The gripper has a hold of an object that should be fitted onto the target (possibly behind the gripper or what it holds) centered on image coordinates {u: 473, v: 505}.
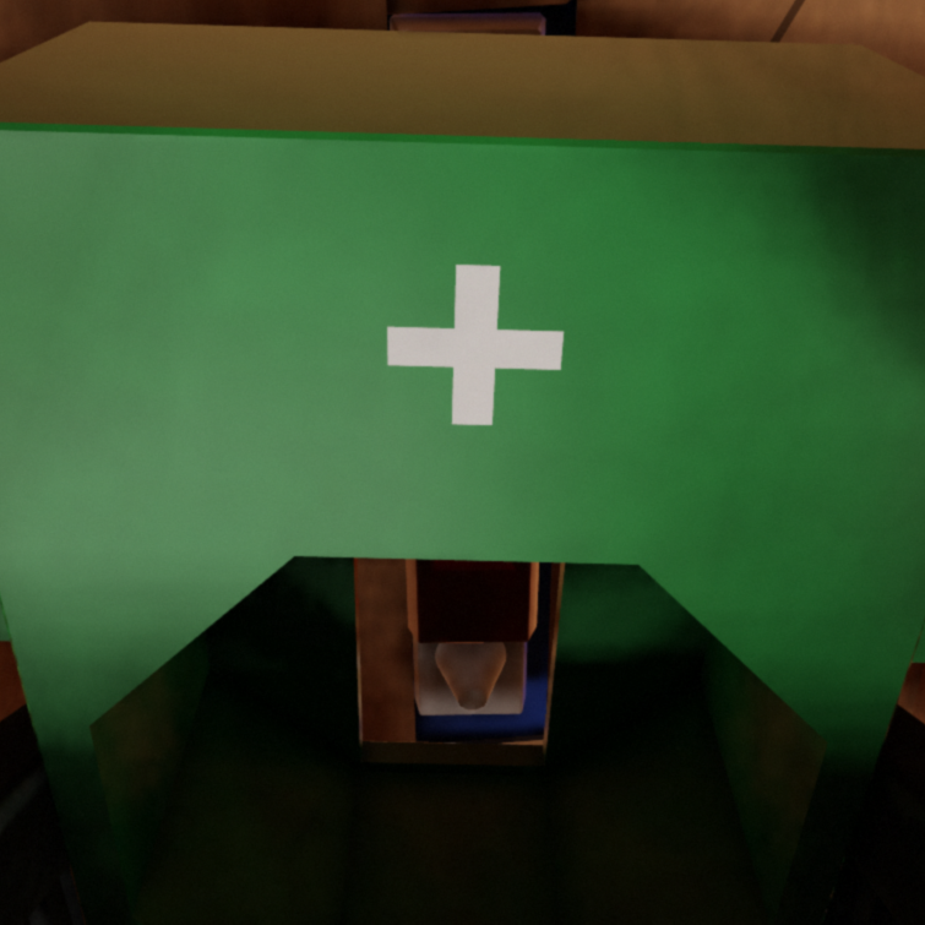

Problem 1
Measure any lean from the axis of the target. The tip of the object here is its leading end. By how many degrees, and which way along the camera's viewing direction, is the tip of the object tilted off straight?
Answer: 3° toward the camera

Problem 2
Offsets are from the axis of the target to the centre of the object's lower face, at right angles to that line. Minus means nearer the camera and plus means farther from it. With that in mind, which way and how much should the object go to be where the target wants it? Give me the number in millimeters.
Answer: +4 mm

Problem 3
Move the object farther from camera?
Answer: Yes

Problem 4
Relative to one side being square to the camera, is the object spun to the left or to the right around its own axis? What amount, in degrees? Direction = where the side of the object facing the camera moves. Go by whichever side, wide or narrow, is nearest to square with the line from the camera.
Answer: 1 degree right

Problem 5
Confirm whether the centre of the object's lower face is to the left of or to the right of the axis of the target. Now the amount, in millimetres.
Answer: 2 mm left

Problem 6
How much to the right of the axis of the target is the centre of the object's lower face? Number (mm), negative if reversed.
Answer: -2

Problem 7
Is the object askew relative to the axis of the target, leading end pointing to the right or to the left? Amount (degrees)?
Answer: 1 degree right

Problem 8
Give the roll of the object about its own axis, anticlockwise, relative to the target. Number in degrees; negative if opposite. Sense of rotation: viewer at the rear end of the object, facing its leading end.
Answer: -2

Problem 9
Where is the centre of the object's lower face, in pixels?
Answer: (458, 568)

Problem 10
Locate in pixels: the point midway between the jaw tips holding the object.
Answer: (455, 713)

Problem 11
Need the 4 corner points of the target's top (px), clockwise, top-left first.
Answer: (403, 338), (545, 337), (533, 645), (413, 647)

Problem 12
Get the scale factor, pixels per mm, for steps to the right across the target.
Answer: 8.5

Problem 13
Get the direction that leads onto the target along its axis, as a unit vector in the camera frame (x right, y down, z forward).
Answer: [-0.01, -0.47, 0.88]

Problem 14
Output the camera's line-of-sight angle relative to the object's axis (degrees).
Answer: 37

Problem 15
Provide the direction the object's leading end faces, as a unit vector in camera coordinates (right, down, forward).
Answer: [0.00, -0.51, 0.86]

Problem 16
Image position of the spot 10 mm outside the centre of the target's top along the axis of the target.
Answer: (476, 552)

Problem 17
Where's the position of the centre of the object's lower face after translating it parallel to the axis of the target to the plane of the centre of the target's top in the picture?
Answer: (456, 477)

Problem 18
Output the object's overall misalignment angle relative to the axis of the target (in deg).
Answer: 3
